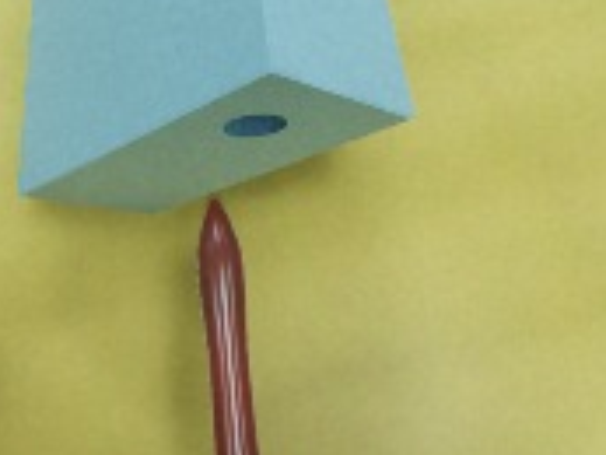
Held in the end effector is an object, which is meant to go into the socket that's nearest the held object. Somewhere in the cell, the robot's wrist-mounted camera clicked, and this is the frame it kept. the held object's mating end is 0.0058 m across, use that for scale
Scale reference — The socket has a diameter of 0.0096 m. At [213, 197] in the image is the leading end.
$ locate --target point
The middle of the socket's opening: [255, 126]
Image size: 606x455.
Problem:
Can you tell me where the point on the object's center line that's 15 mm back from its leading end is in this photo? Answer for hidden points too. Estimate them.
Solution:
[225, 328]
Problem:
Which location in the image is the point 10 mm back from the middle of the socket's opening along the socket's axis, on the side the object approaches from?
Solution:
[262, 194]
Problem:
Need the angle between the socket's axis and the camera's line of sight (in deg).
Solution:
70°
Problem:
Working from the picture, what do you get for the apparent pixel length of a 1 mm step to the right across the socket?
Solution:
6.8
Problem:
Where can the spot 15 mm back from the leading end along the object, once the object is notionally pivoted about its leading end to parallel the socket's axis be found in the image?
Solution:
[223, 328]
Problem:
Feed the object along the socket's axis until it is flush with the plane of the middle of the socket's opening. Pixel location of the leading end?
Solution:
[207, 106]
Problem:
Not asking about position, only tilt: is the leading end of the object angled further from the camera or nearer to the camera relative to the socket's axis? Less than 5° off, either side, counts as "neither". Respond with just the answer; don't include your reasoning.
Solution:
neither
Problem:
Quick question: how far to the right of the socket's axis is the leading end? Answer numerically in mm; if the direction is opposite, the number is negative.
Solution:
-6.5
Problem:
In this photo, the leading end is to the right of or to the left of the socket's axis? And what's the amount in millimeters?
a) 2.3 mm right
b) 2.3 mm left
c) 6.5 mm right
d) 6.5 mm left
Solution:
d
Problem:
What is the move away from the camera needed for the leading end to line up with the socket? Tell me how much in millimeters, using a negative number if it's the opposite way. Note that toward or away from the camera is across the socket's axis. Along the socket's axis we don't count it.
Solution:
+9.6
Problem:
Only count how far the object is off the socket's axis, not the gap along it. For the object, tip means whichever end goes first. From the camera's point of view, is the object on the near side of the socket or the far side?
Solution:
The near side.
